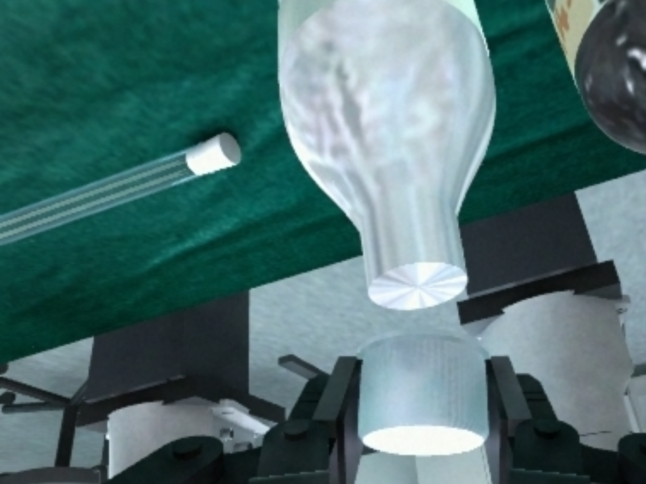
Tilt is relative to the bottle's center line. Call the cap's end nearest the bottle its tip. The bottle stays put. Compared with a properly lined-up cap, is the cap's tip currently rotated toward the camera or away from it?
The tip is rotated 2° away from the camera.
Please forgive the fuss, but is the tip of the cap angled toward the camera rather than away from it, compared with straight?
No
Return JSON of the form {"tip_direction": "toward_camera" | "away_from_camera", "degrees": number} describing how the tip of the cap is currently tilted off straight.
{"tip_direction": "away_from_camera", "degrees": 2}
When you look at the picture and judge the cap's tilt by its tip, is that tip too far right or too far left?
The tip is too far right.
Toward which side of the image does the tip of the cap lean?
Right
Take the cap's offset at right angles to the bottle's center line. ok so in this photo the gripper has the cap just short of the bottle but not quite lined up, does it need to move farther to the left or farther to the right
farther to the right
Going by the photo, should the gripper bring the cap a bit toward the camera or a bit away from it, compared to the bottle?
A bit toward the camera, 9.5 mm.
